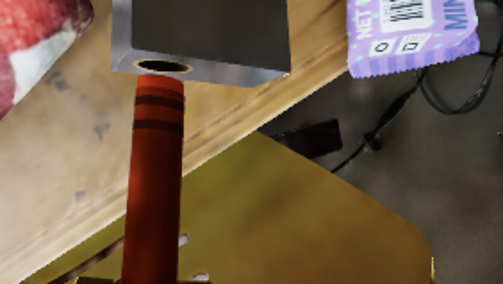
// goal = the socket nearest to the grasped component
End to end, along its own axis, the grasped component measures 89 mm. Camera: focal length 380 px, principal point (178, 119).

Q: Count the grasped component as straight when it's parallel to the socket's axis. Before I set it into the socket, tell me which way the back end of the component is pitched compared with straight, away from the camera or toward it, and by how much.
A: Toward the camera by 5°
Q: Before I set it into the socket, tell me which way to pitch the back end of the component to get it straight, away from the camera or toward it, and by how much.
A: Away from the camera by 5°
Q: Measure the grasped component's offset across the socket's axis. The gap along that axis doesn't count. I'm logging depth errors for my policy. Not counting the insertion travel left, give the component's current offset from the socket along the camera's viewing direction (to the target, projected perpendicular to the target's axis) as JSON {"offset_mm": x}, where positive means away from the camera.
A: {"offset_mm": -3.1}
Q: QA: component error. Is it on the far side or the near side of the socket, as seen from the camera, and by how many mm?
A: Near side, 3.1 mm
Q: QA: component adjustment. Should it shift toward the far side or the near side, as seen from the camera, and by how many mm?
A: Far side, 3.1 mm
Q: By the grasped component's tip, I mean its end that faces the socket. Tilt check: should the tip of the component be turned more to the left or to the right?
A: left
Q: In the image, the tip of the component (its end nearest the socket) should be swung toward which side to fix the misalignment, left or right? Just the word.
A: left
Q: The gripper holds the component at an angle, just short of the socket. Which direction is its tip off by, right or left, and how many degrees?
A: Right, 3 degrees
